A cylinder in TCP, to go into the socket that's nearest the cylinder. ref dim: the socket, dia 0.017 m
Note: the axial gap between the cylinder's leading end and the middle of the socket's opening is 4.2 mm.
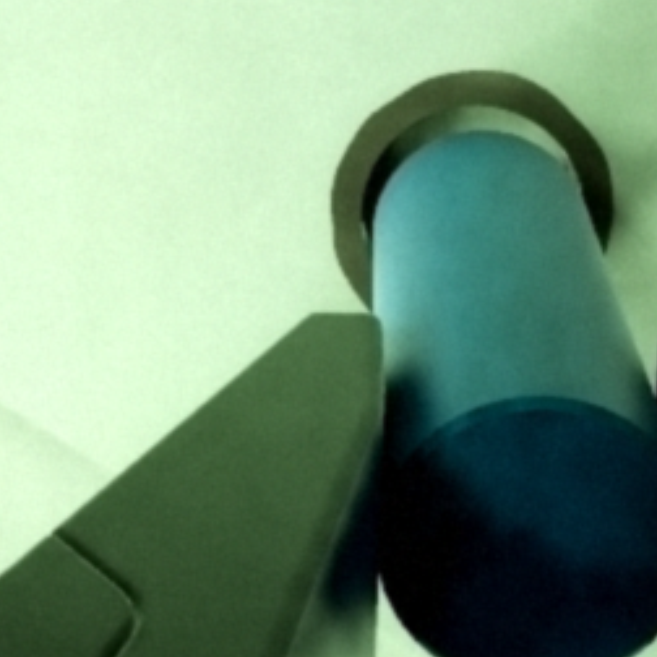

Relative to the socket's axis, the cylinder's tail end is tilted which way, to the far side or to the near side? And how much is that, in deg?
2.2° to the far side
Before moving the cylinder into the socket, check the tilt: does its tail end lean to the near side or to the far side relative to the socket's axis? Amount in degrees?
2.2° to the far side
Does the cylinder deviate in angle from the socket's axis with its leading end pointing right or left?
right
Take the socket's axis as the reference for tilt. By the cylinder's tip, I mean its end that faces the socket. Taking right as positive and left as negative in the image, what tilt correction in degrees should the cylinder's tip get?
-2.9°
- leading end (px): (480, 231)
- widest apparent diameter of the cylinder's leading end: 215 px
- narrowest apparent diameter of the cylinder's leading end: 203 px
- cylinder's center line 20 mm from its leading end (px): (498, 329)
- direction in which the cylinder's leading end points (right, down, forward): [-0.01, -0.24, 0.97]
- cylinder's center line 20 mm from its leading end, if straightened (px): (509, 313)
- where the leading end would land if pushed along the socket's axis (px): (475, 217)
